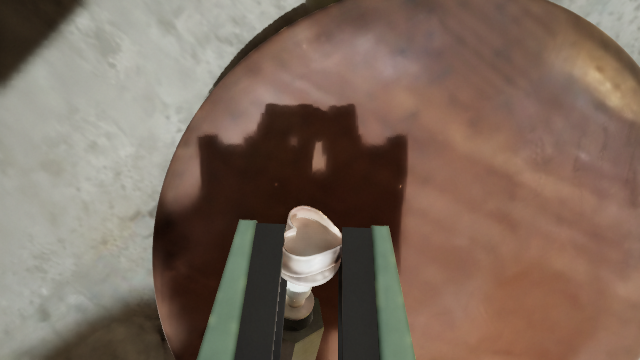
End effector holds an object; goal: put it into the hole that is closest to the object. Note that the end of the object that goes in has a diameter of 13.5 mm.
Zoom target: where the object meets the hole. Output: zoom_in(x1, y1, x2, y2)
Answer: zoom_in(180, 130, 400, 350)
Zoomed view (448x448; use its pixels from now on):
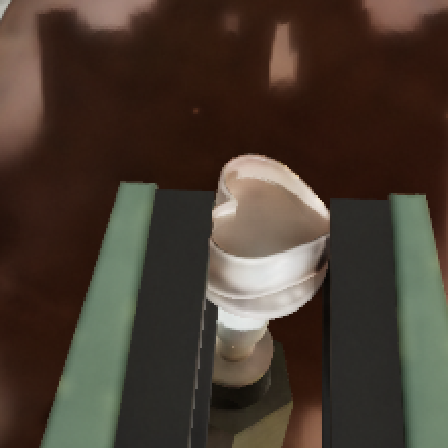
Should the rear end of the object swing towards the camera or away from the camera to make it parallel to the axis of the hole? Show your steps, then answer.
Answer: If it were straight, the object would be seen about 41° from end-on
It's seen about 25° from end-on
Its rear end leans 41 - 25 = 16° towards the camera, so its leading end points away from the camera
So: away
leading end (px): [232, 350]
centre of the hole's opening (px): [227, 371]
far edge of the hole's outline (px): [234, 338]
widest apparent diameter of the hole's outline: 88 px
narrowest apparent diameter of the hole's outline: 72 px
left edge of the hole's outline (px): [183, 363]
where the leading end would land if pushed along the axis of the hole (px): [227, 371]
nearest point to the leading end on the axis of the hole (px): [231, 350]
